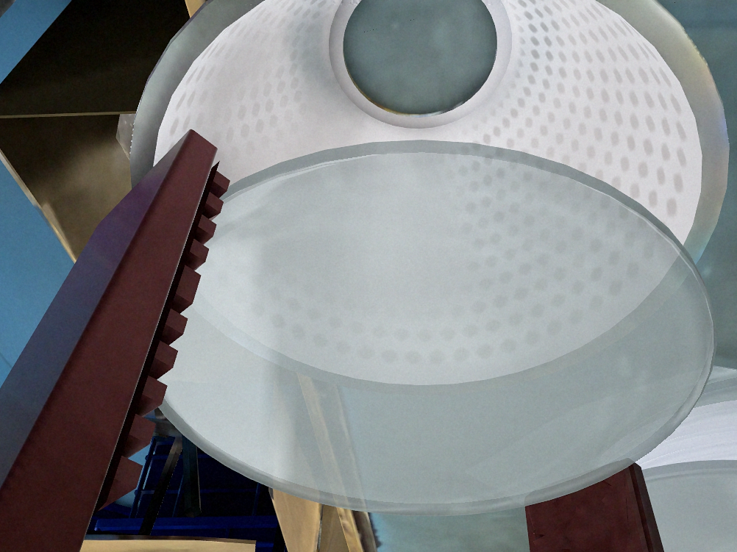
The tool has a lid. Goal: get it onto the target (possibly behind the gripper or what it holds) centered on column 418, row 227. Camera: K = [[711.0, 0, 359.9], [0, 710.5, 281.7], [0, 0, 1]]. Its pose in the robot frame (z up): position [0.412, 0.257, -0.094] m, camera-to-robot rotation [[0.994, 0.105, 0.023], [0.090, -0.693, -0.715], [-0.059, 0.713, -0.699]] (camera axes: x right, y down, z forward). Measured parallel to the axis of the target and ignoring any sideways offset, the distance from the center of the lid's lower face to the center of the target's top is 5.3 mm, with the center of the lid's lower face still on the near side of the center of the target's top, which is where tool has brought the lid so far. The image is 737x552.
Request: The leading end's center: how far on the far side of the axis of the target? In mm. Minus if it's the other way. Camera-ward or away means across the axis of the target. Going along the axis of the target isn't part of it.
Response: 24.8
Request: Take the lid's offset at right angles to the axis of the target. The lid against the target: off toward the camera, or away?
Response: away
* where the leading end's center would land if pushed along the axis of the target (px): [414, 345]
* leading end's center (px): [414, 372]
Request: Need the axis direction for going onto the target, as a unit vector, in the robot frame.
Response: [0.00, 0.00, -1.00]
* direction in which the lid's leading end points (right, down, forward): [0.06, -0.71, 0.70]
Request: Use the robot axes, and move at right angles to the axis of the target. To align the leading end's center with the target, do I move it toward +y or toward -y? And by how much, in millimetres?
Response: 24.7 mm +y
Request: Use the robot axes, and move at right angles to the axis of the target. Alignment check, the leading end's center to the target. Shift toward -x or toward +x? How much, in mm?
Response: 3.0 mm -x
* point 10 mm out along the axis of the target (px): [418, 280]
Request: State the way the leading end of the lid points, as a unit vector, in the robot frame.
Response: [0.00, 0.00, -1.00]
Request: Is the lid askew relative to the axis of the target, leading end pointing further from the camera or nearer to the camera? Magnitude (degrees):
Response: 0°
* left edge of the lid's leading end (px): [145, 367]
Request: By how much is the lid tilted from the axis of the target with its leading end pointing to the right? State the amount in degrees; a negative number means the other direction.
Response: 0
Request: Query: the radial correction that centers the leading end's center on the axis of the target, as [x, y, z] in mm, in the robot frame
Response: [-3.0, 24.7, 0.0]
